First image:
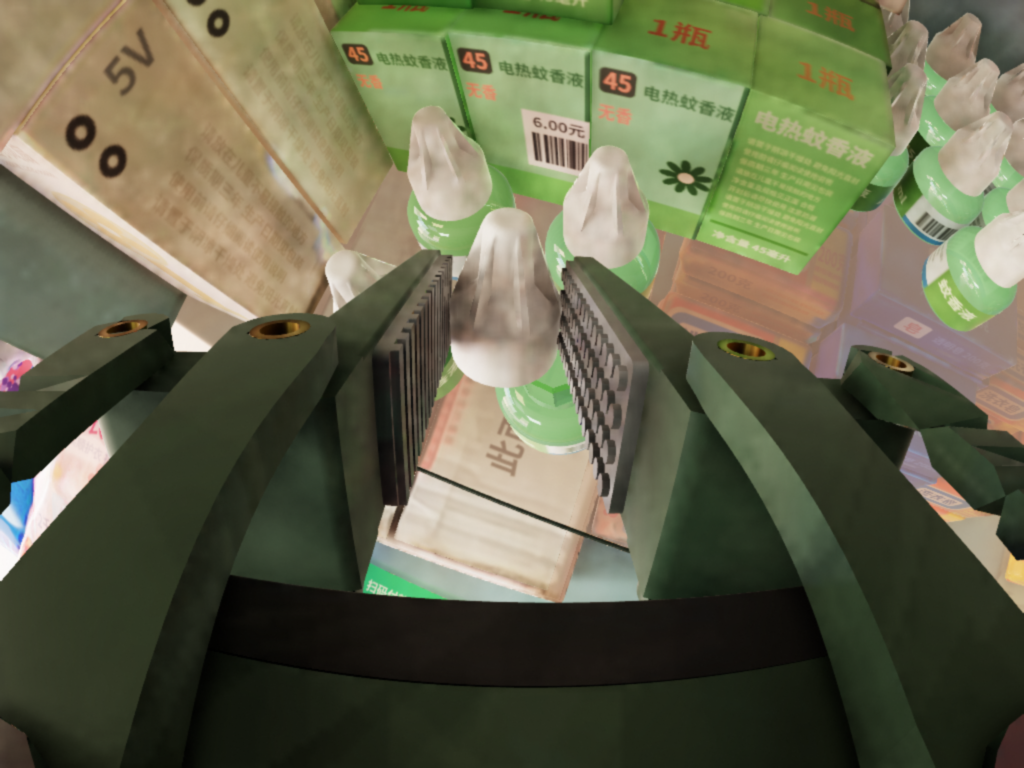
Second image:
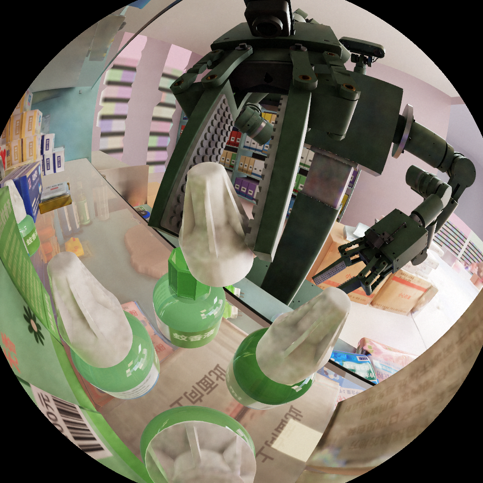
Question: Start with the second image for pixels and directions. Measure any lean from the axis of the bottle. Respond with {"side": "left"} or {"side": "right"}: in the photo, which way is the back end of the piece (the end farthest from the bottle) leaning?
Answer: {"side": "left"}
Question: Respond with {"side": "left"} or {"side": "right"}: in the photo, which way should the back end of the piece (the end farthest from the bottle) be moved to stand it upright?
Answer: {"side": "right"}
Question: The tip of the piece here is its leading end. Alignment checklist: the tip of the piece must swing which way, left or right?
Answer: left
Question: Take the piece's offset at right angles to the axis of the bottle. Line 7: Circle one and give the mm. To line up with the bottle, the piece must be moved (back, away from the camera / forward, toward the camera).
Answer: Back, away from the camera, 5 mm
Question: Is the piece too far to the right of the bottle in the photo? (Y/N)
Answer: Y
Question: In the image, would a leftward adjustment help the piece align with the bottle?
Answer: Yes
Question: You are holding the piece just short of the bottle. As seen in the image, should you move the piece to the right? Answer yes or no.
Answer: No
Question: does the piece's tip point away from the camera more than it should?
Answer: yes
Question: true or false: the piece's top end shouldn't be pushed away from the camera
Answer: false
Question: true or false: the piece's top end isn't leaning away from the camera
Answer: true
